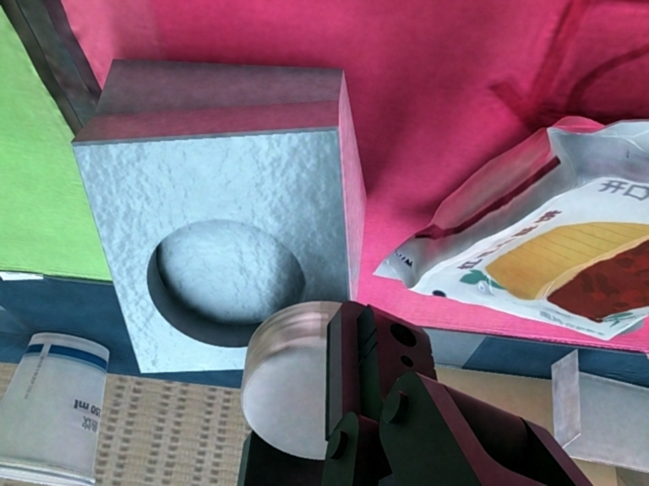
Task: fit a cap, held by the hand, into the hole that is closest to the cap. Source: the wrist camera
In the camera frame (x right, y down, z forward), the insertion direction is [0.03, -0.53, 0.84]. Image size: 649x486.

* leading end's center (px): (323, 361)
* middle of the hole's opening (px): (226, 287)
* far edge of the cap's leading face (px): (312, 415)
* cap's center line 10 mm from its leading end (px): (322, 389)
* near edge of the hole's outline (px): (232, 219)
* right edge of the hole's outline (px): (305, 298)
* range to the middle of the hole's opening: 17.4 cm
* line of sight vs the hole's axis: 37°
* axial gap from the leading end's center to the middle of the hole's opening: 10.2 mm
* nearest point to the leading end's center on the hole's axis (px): (220, 311)
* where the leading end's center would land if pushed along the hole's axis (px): (324, 336)
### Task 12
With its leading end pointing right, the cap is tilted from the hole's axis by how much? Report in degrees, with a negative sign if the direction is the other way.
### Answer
0
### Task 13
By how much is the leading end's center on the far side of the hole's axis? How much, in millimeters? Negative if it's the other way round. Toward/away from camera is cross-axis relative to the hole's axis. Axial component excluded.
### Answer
12.2
